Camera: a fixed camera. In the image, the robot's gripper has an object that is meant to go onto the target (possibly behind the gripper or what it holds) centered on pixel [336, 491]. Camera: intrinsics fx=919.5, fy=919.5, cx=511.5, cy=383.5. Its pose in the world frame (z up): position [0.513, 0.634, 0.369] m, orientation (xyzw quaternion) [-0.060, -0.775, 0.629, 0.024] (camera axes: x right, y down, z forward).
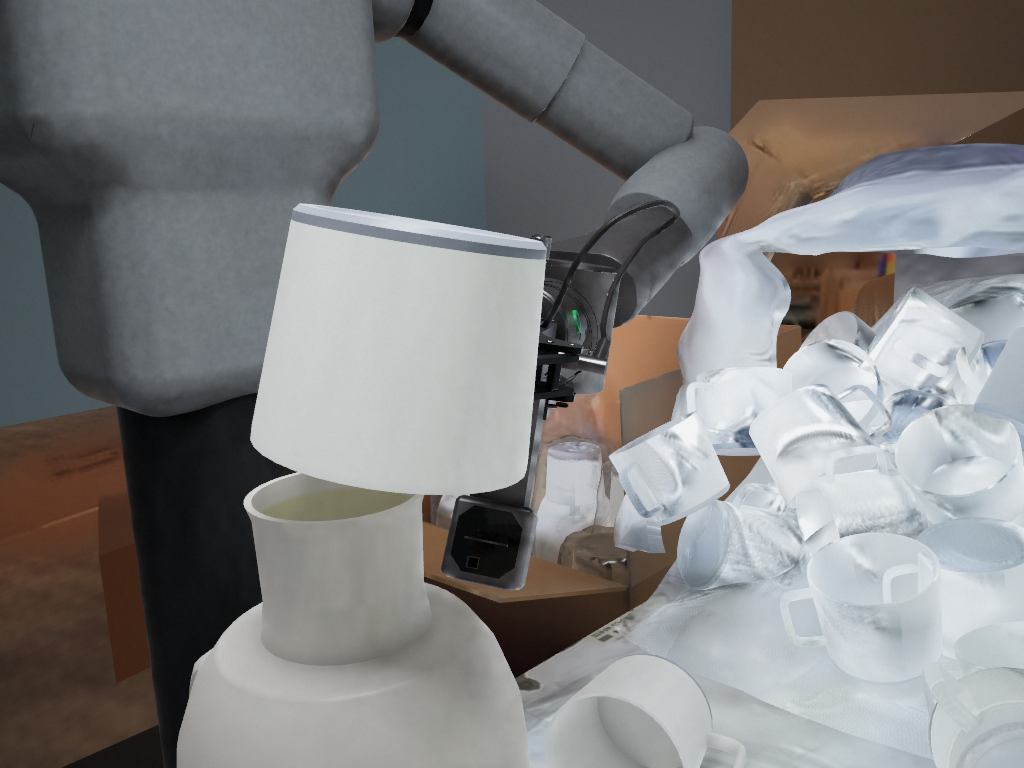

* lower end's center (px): (391, 448)
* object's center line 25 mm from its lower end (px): (401, 375)
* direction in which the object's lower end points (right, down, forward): [-0.16, 0.97, 0.18]
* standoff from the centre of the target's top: 17 mm
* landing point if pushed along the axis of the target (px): (394, 497)
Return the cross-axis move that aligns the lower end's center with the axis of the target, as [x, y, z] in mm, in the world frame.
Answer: [20.0, -10.4, 0.0]
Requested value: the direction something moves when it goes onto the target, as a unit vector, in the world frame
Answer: [0.00, 0.00, -1.00]
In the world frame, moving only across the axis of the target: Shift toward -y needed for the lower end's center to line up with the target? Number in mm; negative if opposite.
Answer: +10
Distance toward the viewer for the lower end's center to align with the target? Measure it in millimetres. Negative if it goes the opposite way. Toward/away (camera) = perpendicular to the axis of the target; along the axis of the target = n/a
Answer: -12
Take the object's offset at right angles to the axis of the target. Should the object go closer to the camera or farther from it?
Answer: Farther
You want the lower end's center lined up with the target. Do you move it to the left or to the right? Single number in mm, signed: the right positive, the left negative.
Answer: -19
